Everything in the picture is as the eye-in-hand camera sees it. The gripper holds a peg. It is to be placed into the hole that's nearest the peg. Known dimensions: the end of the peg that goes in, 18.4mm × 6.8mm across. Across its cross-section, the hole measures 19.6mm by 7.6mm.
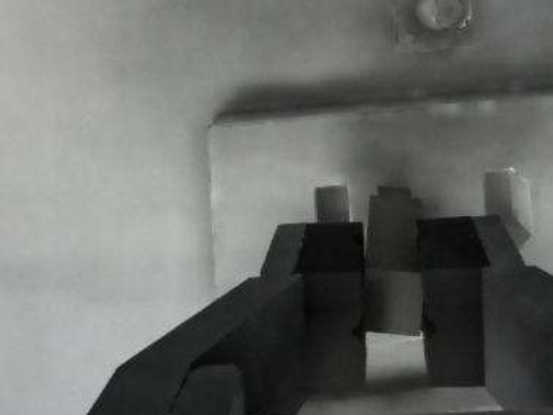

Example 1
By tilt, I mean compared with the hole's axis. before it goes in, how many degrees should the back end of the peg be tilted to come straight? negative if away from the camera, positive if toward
-2°
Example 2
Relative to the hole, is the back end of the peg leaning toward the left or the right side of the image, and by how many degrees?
Toward the left side, 7 degrees
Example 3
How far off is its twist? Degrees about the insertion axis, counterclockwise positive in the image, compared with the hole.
-8
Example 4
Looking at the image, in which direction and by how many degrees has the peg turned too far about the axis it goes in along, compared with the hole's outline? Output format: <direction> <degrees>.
clockwise 8
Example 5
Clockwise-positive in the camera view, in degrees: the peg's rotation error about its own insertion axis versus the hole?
8°
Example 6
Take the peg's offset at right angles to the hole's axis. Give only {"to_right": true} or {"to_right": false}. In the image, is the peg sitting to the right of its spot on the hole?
{"to_right": true}
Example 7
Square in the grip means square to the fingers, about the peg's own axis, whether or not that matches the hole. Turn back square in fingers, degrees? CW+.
-7°
